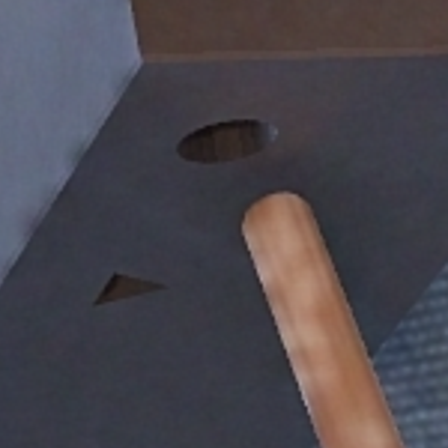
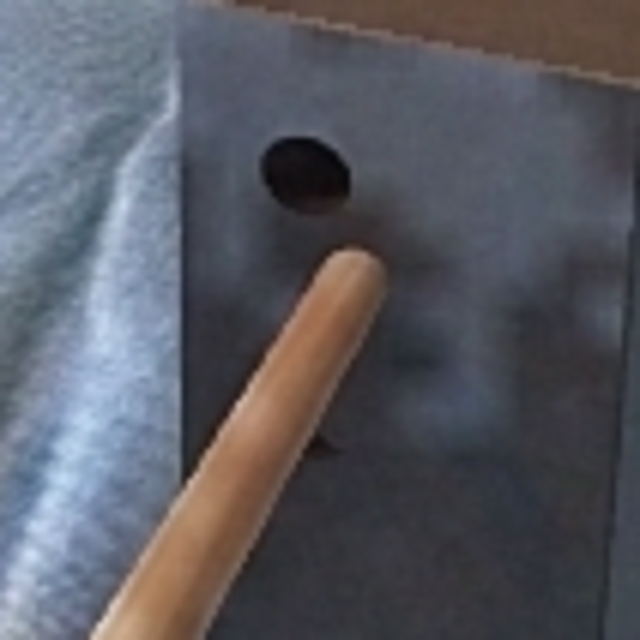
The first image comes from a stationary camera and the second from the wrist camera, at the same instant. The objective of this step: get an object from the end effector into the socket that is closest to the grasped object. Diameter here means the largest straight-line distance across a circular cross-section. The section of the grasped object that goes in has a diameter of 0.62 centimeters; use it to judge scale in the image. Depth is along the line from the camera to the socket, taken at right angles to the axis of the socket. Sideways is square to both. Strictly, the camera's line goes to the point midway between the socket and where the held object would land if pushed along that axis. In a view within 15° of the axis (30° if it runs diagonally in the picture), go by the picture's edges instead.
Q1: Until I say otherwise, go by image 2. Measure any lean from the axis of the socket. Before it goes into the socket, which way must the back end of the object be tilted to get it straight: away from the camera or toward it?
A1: The back end must be tilted 12.2° away from the camera.
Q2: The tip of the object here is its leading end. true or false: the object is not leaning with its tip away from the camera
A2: false
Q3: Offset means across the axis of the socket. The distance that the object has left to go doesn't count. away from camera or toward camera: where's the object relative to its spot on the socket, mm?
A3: away from camera, 4 mm
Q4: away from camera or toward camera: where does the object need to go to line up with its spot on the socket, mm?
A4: toward camera, 4 mm
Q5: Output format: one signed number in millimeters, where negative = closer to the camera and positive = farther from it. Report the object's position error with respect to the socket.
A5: 4
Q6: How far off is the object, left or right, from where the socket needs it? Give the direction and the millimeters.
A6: 8 mm right
